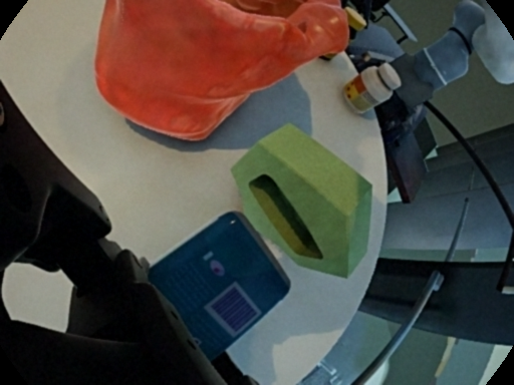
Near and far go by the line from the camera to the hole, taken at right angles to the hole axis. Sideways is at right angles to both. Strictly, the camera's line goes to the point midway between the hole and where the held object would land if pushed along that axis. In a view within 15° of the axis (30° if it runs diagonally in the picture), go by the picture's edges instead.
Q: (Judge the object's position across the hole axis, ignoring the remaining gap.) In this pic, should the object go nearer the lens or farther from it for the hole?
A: Farther
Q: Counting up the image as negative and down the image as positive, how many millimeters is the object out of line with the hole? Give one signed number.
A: +2.6 mm
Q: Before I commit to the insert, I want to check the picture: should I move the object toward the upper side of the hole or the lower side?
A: Move it toward the upper side in the picture.
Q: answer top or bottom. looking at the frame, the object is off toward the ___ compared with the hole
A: bottom
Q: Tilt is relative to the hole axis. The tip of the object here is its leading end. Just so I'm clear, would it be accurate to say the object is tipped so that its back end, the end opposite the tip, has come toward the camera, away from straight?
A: Yes
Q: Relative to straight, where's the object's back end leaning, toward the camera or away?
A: It's leaning toward the camera.
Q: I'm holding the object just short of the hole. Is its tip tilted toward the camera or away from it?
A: Away from the camera.
